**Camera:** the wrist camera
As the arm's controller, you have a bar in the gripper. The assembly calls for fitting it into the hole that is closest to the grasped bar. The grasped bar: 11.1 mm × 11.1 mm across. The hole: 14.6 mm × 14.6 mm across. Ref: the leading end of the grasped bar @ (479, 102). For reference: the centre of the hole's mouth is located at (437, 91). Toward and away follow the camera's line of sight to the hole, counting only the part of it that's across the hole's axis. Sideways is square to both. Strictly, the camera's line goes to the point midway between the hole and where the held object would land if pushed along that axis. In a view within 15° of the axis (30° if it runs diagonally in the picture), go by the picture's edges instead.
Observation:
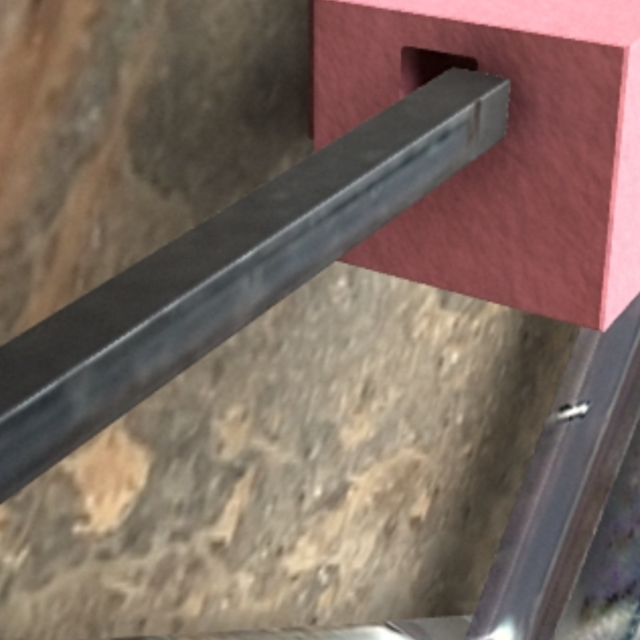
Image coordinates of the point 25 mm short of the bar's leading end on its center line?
(409, 148)

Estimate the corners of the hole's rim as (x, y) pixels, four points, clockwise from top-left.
(401, 44), (478, 58), (474, 137), (399, 122)

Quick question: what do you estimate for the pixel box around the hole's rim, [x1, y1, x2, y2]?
[399, 44, 478, 137]

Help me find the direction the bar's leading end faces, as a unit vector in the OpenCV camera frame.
[0.59, -0.35, 0.72]

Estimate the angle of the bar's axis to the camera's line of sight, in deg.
31

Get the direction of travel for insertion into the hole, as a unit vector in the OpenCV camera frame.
[0.58, -0.37, 0.72]

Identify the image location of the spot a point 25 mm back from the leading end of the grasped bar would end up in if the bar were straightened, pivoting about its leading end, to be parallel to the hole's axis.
(411, 151)

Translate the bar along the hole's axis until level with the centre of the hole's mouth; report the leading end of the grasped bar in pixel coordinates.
(483, 98)

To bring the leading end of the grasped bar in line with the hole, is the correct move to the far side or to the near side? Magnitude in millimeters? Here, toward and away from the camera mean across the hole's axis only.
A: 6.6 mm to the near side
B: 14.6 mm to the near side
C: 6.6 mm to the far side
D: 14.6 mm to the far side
C

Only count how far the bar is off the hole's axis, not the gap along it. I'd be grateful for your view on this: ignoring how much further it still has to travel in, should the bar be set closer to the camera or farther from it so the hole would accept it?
farther

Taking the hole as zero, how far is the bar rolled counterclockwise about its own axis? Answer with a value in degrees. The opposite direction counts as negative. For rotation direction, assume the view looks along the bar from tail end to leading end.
-1
